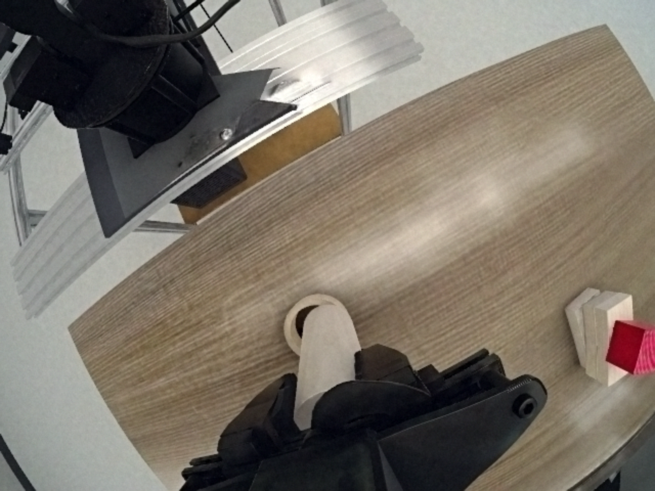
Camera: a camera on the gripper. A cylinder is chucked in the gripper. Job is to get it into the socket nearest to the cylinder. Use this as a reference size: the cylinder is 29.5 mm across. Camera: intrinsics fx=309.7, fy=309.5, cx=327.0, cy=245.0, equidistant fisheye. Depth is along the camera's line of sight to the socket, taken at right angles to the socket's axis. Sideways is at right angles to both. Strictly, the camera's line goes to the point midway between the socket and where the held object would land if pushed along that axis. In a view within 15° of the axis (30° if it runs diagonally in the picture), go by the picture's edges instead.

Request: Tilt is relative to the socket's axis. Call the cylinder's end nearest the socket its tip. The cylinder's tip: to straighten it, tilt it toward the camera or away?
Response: Away, by 2°.
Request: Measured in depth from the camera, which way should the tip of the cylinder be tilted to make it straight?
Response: Away from the camera
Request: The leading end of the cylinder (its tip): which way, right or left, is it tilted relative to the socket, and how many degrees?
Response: Left, 9°
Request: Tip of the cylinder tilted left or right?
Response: Left
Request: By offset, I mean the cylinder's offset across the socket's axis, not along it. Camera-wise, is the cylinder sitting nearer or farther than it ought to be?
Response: nearer
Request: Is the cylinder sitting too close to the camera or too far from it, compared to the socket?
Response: Too close
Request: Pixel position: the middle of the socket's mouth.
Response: x=316, y=331
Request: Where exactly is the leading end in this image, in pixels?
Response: x=328, y=327
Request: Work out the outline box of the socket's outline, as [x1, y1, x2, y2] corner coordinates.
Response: [290, 305, 342, 355]
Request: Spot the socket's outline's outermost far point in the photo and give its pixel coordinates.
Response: x=307, y=353
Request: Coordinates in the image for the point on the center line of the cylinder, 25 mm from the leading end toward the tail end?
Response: x=329, y=344
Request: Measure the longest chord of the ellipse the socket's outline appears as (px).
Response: 53
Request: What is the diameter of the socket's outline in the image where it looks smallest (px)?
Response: 49
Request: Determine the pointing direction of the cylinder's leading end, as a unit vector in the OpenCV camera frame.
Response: [-0.03, -0.10, 0.99]
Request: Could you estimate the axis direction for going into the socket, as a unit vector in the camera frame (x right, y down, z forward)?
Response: [0.09, -0.01, 1.00]
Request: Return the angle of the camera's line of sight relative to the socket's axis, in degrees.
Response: 18
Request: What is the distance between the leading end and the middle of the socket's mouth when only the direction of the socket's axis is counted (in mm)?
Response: 2.7
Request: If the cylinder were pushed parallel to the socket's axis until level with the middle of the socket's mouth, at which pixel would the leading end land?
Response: x=328, y=326
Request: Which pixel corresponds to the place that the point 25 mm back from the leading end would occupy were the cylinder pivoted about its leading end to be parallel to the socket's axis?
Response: x=323, y=340
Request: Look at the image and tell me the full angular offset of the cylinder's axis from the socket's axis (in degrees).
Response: 9
